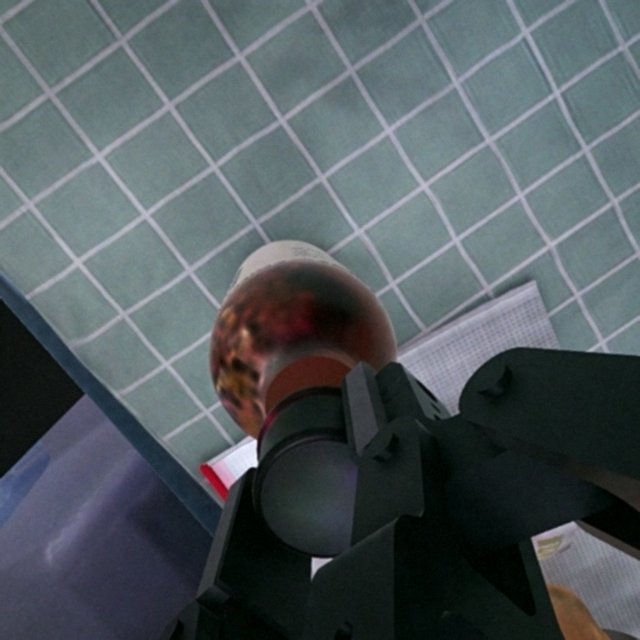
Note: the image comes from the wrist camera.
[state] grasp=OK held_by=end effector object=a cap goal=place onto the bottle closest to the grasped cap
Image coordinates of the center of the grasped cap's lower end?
(325, 448)
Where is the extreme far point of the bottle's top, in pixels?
(327, 450)
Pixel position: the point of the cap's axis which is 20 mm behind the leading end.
(325, 496)
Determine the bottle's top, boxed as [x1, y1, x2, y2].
[264, 356, 366, 452]
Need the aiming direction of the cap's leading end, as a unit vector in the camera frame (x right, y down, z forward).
[0.01, -0.24, 0.97]
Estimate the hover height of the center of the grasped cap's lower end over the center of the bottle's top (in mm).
7.6 mm
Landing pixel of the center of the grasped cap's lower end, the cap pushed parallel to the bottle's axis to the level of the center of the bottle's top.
(322, 434)
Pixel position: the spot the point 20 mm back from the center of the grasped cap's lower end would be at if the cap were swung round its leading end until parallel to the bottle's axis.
(336, 495)
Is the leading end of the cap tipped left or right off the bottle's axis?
right
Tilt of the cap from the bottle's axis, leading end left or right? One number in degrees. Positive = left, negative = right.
-6.8
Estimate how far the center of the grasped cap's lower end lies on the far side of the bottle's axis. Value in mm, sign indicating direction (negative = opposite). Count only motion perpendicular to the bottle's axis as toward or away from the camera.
8.4
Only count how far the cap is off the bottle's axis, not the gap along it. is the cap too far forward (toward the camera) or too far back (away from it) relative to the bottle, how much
too far back, 8.4 mm
